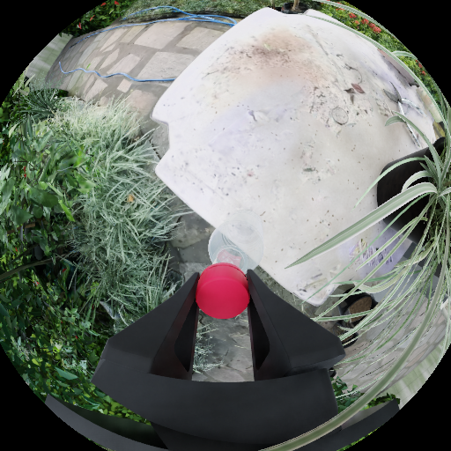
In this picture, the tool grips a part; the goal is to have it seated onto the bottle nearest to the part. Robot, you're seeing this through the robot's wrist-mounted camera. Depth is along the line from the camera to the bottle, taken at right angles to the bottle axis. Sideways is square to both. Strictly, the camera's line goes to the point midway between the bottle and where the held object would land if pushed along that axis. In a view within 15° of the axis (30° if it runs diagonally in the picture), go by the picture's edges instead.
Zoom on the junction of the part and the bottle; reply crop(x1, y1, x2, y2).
crop(170, 220, 270, 320)
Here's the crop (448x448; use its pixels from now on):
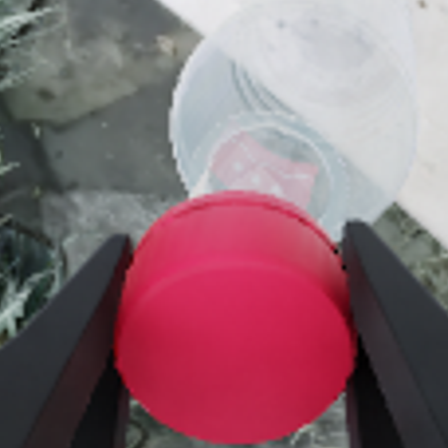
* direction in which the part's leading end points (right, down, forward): [0.00, -0.21, 0.98]
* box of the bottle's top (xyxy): [186, 160, 319, 283]
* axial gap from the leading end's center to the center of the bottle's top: 30.4 mm
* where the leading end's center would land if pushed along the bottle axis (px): (271, 204)
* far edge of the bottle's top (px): (228, 278)
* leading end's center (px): (237, 288)
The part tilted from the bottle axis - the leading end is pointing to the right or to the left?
left
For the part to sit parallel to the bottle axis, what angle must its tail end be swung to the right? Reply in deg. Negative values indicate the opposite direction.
-11
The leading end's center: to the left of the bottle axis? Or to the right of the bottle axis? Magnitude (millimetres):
1.9 mm right
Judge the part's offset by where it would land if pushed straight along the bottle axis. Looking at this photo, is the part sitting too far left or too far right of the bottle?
It's sitting too far right.
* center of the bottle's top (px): (251, 224)
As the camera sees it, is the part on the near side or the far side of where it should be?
the near side
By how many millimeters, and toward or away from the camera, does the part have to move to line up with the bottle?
5.2 mm away from the camera.
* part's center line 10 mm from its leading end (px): (235, 326)
